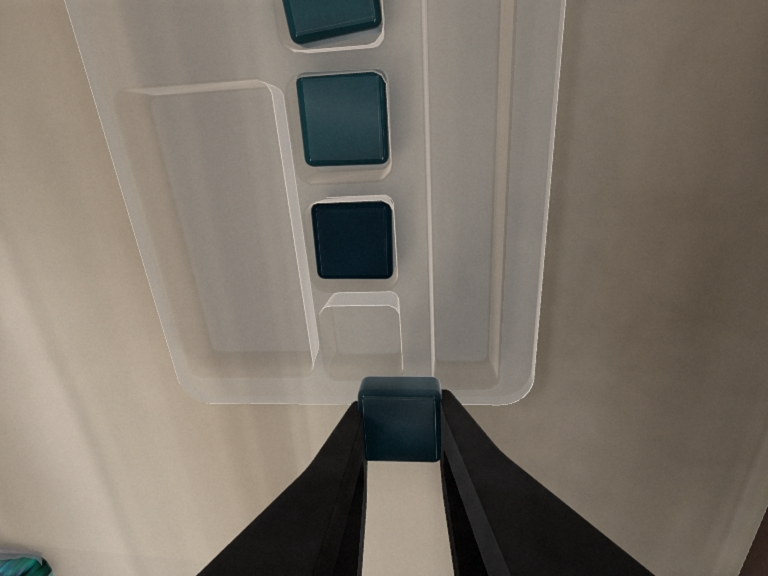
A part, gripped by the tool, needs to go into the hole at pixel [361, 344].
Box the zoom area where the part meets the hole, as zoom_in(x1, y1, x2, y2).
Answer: zoom_in(250, 180, 550, 480)
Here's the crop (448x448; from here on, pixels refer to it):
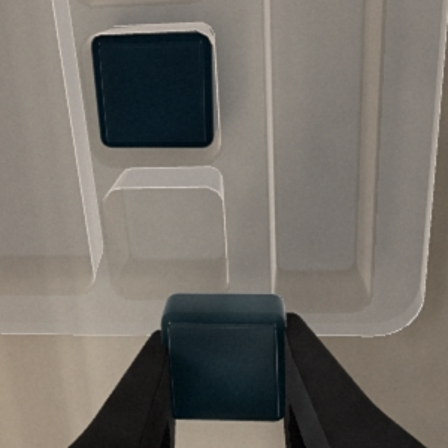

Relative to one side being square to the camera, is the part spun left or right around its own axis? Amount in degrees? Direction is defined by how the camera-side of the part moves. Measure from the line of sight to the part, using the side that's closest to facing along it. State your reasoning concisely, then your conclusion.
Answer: Across its leading end, its midline runs from (170, 339) to (283, 340)
Square to the camera, that would run from (170, 333) to (283, 345)
So it's rolled about 6° left
=> left, 6 deg

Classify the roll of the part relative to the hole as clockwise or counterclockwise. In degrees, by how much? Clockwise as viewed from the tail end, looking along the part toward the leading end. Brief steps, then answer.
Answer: Across its leading end, its midline runs from (170, 339) to (283, 340)
Matched to the hole, that would run from (170, 339) to (283, 339)
So it's rolled about 1° clockwise
=> clockwise, 1 deg

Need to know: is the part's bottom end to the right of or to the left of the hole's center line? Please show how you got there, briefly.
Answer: Leading end at (226, 339), hole at (165, 246)
Gap along the axis ≈ 8.4 mm
Pushed straight in, it lands at (228, 311)
Its miss has a component of 72.9 px right
Scale that way ≈ 5.37 px/mm
Offset = 72.9 / 5.37 = 13.6 mm
=> right

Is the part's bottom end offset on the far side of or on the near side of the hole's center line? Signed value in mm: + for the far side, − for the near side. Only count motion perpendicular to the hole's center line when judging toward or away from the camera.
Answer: 11.8

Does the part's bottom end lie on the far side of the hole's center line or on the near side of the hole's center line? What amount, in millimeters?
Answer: far side, 11.8 mm

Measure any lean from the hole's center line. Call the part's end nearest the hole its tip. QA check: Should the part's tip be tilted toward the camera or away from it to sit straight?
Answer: The tip should be tilted 6° toward the camera.

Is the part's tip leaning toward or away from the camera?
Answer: It's leaning away from the camera.

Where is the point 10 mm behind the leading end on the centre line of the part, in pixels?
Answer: (223, 374)

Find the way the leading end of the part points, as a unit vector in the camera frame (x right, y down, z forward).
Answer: [0.09, -0.30, 0.95]
